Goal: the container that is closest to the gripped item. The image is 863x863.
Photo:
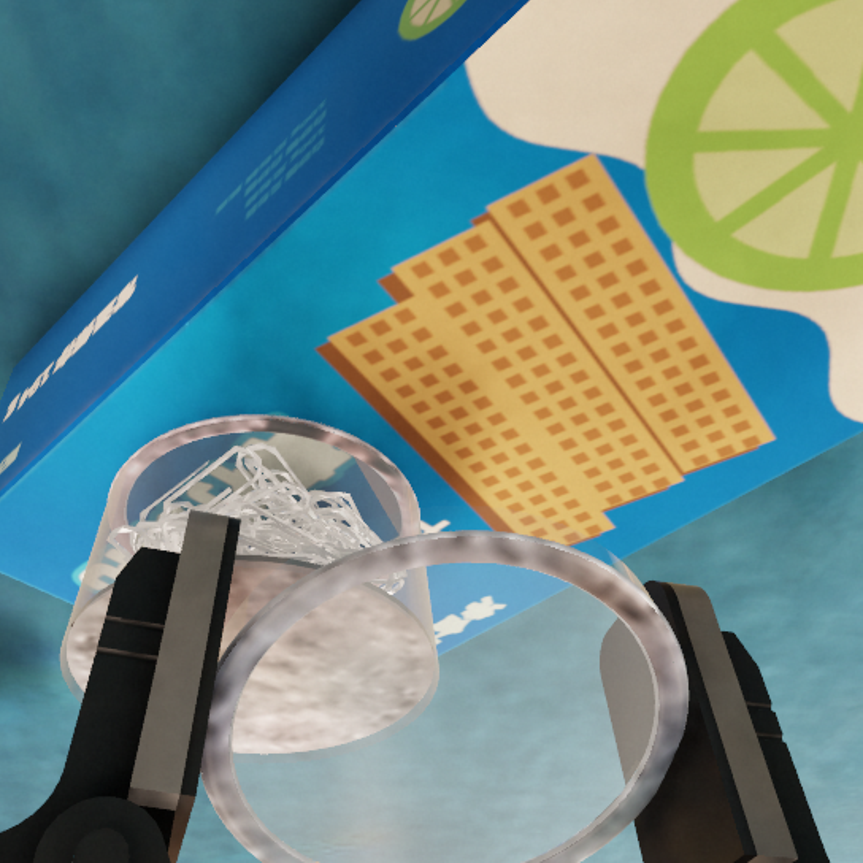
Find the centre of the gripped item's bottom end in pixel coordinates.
(439,704)
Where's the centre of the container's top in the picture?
(252,669)
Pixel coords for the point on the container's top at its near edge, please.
(240,556)
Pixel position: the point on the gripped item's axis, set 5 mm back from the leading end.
(445,734)
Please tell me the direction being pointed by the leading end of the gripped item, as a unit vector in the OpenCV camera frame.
[-0.08, -0.41, 0.91]
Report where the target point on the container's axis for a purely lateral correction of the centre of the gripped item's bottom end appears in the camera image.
(242,777)
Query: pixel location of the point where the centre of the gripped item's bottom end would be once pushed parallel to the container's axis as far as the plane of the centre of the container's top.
(431,592)
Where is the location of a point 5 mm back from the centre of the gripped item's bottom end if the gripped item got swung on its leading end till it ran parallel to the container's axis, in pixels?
(441,742)
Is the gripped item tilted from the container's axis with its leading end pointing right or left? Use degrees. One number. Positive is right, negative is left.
-4
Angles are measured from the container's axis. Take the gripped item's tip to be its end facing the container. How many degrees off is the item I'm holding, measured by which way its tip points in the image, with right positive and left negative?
-4°
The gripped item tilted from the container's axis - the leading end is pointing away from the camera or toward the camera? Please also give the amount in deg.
18° away
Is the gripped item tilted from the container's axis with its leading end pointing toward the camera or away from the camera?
away
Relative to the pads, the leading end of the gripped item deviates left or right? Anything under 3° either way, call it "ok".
ok
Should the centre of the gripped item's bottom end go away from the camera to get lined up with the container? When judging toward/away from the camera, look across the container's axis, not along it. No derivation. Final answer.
yes
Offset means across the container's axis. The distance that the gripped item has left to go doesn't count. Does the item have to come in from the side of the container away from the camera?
No
